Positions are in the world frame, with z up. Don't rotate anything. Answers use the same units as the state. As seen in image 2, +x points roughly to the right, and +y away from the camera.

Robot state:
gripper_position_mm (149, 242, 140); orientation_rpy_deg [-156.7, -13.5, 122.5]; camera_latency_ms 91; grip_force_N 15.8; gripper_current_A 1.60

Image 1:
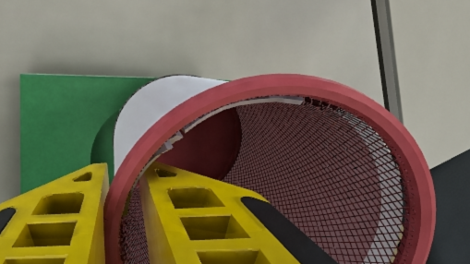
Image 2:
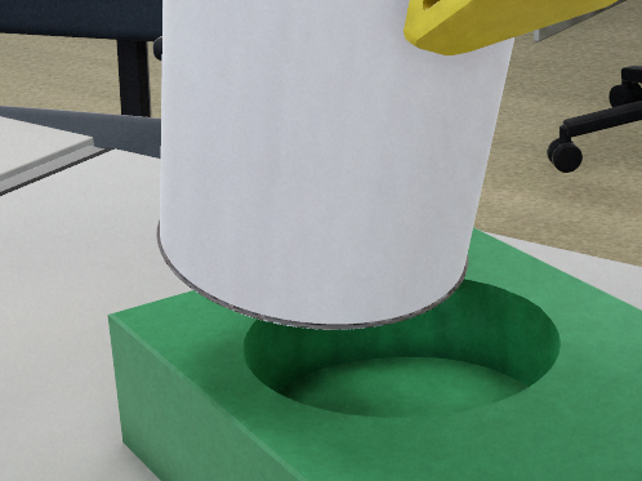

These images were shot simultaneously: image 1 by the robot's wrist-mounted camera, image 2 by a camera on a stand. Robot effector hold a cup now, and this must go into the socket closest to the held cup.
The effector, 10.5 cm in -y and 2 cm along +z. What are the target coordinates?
(149, 137, 160)

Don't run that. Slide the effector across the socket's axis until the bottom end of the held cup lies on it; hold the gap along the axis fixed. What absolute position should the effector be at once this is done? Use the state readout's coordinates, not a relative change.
(172, 246, 140)
